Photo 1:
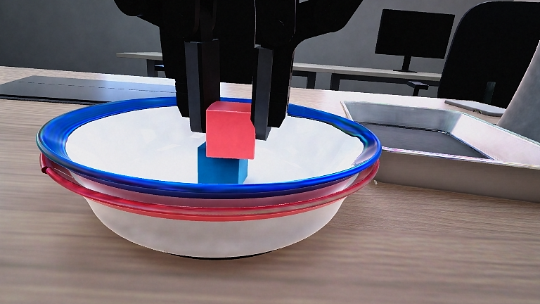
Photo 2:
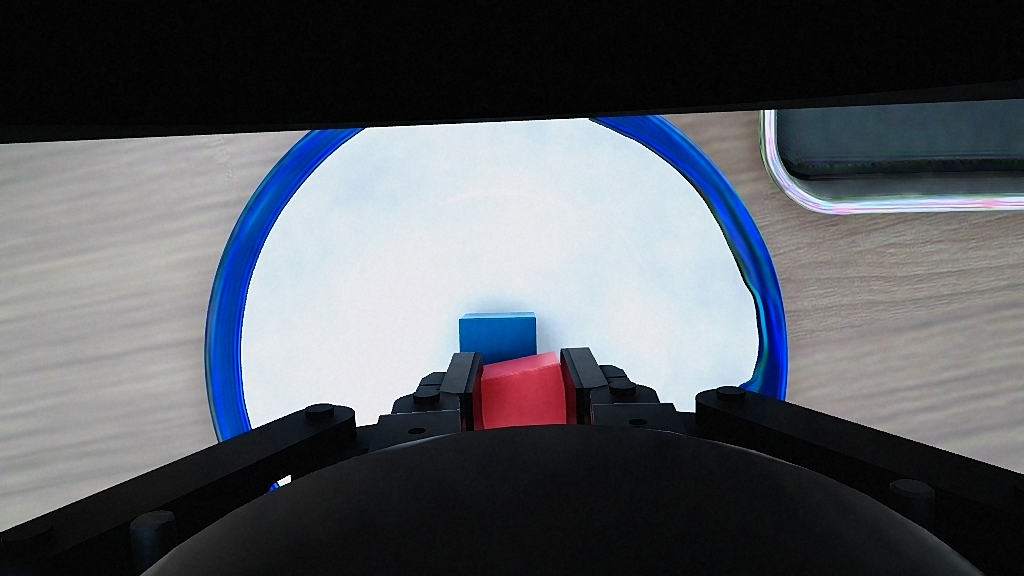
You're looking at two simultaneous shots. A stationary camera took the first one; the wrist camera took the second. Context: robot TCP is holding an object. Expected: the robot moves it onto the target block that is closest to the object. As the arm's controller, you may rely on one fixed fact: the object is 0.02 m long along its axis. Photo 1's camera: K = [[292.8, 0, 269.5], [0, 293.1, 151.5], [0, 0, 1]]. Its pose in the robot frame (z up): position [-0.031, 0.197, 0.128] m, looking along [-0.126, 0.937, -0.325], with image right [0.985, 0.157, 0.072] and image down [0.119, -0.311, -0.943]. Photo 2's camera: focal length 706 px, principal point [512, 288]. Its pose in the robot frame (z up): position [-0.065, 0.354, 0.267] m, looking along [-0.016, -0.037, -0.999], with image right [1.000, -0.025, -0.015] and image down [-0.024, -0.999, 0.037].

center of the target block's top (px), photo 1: [224, 143]
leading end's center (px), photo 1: [232, 150]
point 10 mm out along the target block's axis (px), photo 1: [225, 123]
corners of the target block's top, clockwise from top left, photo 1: [196, 147], [212, 135], [249, 140], [239, 152]
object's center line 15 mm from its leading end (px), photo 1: [233, 118]
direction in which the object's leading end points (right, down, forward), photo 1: [-0.07, 0.94, 0.34]
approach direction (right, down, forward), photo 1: [-0.07, 0.94, 0.33]
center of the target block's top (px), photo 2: [498, 356]
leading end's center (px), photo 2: [525, 395]
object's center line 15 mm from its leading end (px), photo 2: [525, 408]
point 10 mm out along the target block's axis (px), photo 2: [496, 362]
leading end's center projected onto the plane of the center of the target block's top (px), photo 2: [525, 394]
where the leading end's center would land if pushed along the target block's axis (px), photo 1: [232, 151]
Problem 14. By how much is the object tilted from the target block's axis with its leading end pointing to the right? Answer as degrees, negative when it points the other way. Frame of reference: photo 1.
0
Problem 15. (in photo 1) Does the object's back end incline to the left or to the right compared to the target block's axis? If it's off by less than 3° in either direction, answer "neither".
neither
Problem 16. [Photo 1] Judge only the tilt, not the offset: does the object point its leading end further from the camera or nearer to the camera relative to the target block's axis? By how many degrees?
1° further
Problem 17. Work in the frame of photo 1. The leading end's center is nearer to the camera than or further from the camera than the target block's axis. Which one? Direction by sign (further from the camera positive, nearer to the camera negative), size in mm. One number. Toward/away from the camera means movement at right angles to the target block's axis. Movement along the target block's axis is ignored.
-11.7
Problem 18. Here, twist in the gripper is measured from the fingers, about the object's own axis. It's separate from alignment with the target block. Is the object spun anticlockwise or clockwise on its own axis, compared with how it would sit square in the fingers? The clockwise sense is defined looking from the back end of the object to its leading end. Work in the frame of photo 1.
anticlockwise
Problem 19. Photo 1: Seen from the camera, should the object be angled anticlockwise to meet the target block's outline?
No
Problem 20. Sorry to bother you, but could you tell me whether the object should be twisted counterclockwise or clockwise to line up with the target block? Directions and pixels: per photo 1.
Clockwise
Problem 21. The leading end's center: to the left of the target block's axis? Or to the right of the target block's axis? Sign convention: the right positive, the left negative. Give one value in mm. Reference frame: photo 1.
3.7
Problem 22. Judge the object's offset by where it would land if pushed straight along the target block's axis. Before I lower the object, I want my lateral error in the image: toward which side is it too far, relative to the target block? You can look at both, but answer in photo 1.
The right.
